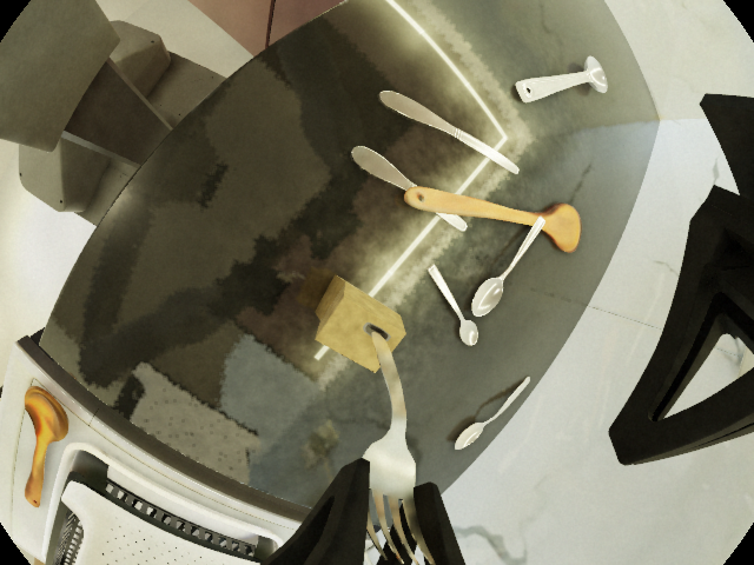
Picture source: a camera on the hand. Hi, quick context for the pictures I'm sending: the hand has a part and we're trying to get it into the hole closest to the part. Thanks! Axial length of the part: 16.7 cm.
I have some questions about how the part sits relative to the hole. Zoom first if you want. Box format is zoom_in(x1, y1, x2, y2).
zoom_in(310, 290, 430, 410)
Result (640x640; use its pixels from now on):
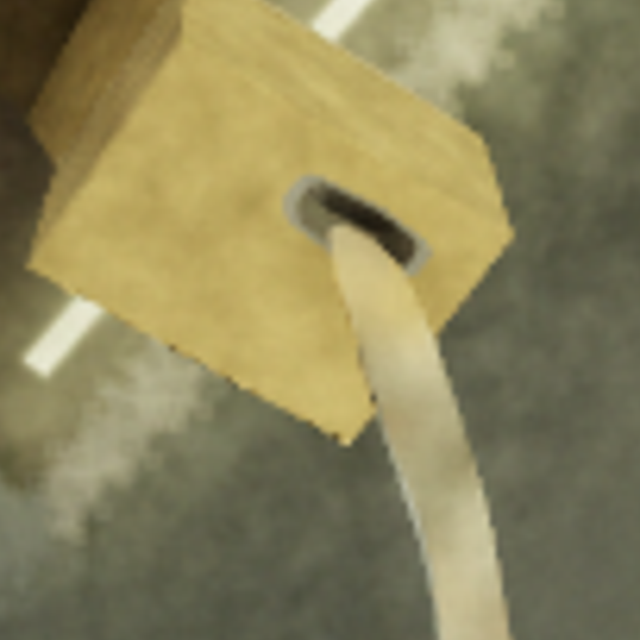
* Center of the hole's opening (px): (356, 229)
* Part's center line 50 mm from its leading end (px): (391, 403)
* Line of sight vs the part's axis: 21 deg
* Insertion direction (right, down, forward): [-0.05, -0.29, 0.95]
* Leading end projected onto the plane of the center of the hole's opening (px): (360, 229)

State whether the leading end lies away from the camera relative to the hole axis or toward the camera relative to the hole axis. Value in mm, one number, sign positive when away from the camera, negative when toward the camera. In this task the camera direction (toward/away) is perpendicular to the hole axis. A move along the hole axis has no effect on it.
0.1

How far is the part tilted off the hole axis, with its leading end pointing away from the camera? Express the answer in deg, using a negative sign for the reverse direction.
6
